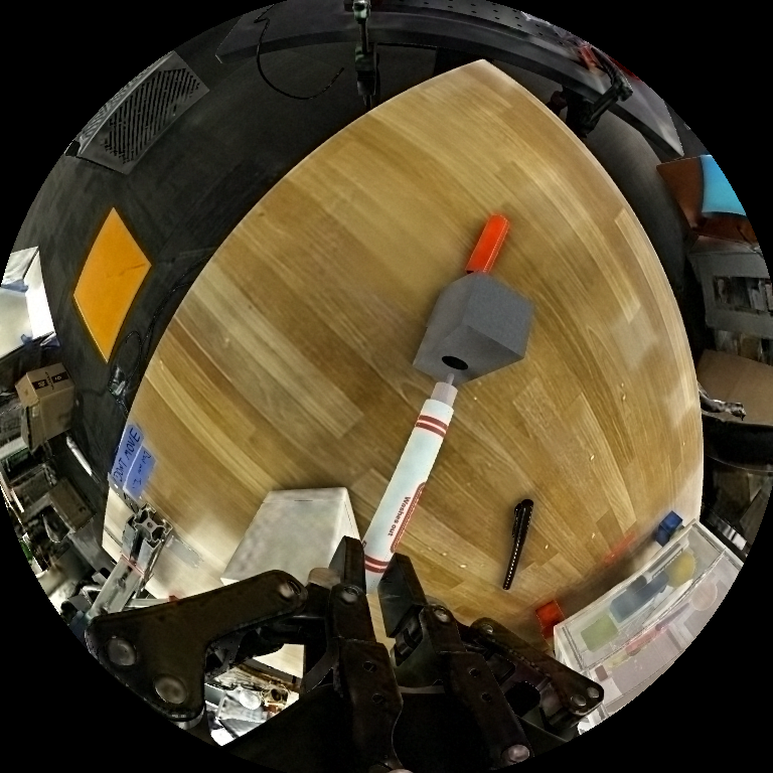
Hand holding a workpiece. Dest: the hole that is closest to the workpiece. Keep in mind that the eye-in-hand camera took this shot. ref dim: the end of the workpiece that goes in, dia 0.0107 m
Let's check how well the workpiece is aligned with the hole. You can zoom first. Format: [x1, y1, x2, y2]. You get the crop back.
[390, 340, 500, 450]
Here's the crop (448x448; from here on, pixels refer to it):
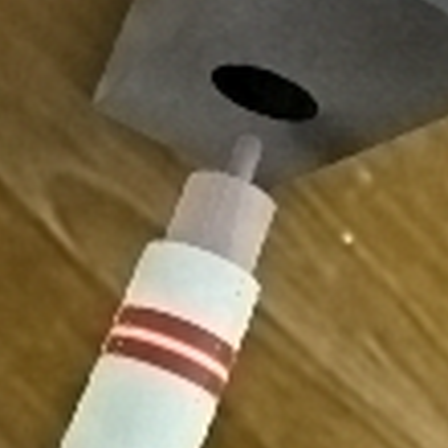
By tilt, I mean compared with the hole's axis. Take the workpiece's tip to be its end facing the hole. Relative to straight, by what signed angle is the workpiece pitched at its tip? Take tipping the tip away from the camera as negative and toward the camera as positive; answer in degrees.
-3°
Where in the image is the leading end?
[252, 136]
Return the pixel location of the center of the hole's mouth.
[264, 93]
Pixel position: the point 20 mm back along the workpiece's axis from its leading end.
[194, 289]
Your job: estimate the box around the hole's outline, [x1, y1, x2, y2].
[211, 64, 318, 121]
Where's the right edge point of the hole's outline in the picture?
[318, 113]
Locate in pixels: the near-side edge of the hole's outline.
[272, 71]
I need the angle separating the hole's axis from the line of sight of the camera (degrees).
67
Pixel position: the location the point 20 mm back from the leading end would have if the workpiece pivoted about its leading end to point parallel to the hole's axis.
[195, 292]
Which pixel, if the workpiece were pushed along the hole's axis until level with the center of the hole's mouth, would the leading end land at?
[264, 104]
